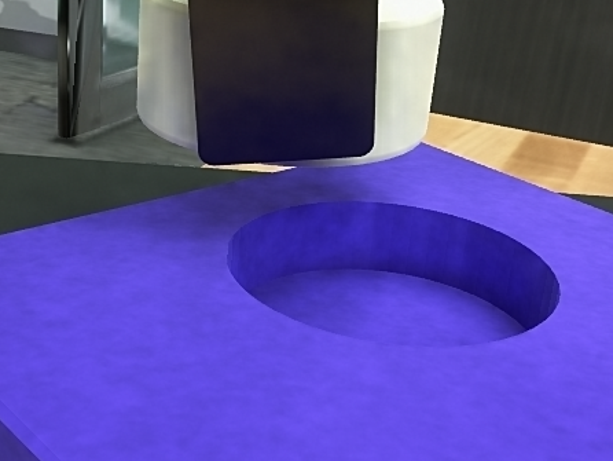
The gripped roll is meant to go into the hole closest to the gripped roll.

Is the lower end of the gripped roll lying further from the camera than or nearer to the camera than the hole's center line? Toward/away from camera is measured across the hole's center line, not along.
Further
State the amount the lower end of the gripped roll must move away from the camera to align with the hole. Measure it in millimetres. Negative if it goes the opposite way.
-18
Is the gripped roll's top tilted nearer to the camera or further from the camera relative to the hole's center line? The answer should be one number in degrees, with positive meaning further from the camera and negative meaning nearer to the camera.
-0.4
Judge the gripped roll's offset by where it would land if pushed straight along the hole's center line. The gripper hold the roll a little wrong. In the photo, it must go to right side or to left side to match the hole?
Right side
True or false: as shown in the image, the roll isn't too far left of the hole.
False
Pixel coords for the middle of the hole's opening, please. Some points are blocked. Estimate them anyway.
(390, 263)
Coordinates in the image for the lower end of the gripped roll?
(281, 118)
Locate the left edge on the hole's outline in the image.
(226, 245)
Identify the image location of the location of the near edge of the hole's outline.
(393, 344)
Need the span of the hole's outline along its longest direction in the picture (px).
337 px
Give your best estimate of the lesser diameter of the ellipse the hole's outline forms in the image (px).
139 px
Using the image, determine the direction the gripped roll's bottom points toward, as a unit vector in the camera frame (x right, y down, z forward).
[-0.07, 0.92, 0.38]
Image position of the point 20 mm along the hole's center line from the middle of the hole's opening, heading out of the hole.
(408, 126)
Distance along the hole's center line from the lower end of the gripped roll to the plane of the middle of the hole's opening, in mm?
14 mm
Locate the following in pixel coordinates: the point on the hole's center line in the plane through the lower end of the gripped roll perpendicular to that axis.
(402, 169)
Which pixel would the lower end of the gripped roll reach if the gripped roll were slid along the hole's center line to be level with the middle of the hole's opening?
(274, 204)
